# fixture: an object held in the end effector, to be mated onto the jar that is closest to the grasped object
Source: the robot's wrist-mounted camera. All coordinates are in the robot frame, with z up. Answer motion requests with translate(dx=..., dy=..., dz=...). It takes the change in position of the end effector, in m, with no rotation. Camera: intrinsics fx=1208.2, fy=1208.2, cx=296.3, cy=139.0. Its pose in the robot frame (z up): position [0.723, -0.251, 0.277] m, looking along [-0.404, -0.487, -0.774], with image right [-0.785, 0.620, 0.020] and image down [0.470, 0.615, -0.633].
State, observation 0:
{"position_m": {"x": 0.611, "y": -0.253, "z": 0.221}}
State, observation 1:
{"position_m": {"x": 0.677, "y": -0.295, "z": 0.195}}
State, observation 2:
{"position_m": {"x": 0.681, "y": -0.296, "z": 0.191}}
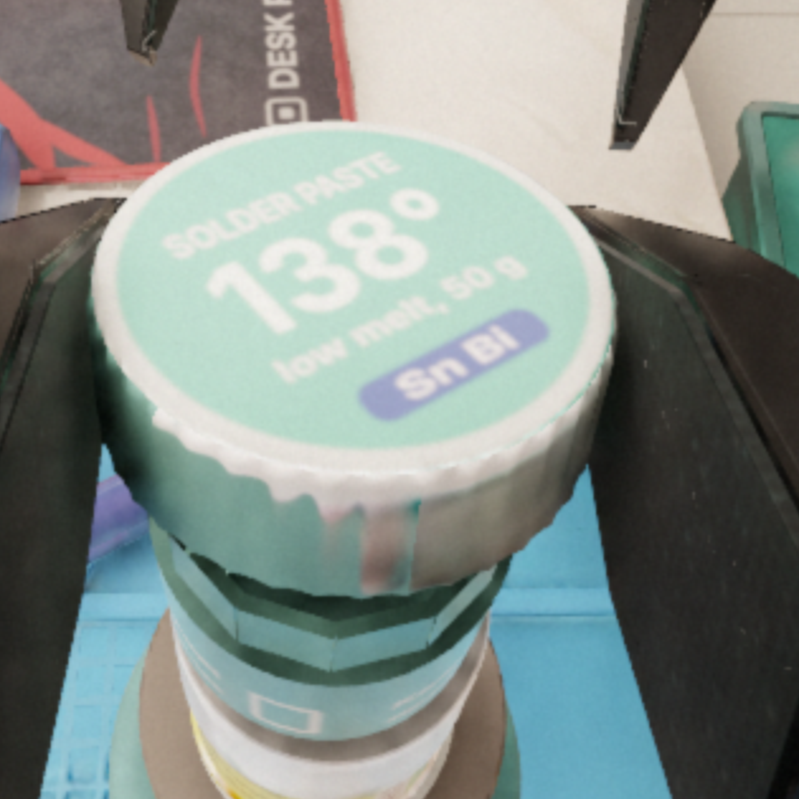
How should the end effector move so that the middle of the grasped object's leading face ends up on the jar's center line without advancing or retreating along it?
translate(dx=-0.001, dy=-0.001, dz=0.000)
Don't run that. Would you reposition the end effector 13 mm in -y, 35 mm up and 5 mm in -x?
translate(dx=-0.005, dy=-0.013, dz=0.035)
